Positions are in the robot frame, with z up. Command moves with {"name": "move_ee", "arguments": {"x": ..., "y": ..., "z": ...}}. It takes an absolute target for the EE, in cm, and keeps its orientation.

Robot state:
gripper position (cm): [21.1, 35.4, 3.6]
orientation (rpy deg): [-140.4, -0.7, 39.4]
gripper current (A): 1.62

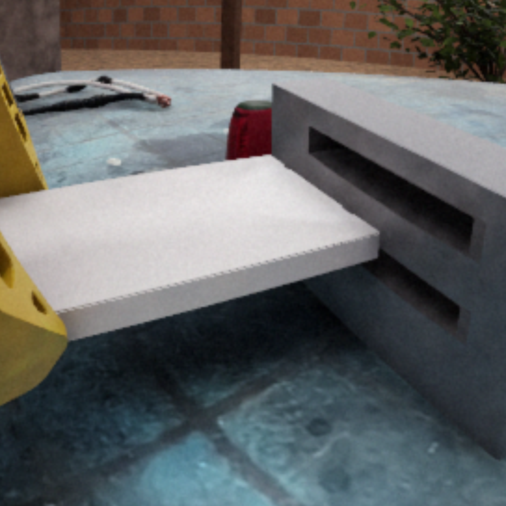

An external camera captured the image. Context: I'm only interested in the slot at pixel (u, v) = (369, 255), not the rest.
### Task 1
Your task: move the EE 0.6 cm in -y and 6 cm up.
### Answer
{"name": "move_ee", "arguments": {"x": 21.1, "y": 34.8, "z": 9.6}}
